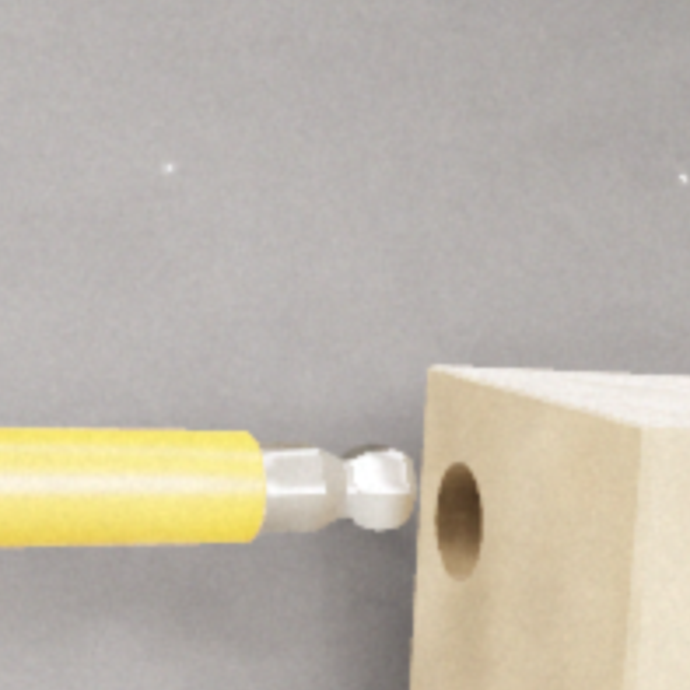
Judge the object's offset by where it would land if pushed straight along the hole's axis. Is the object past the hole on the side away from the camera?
No

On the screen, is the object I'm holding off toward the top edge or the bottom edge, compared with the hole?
top

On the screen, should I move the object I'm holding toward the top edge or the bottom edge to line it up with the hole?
bottom
